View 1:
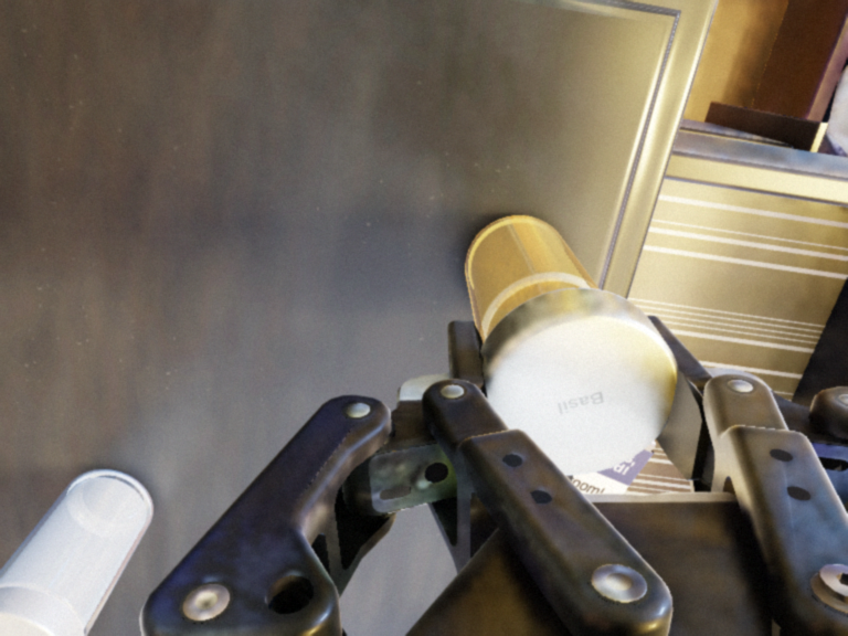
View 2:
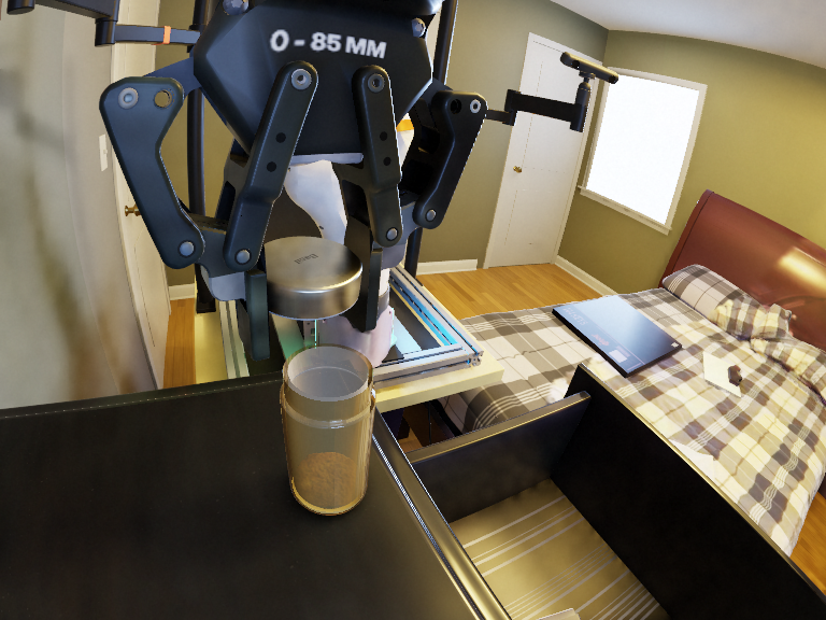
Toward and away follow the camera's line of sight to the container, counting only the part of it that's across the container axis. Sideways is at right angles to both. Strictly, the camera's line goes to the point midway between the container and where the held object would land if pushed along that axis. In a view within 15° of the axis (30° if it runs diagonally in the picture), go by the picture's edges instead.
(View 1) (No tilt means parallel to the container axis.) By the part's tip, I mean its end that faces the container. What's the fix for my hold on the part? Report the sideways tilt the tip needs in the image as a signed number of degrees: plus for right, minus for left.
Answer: -2°
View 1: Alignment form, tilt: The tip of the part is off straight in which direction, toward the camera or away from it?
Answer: The tip is off straight by 4° toward the camera.
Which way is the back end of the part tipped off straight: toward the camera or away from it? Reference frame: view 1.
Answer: The back end is tipped away from the camera.
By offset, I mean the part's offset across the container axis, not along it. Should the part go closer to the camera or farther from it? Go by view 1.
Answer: Farther
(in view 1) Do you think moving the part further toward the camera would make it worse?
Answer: Yes
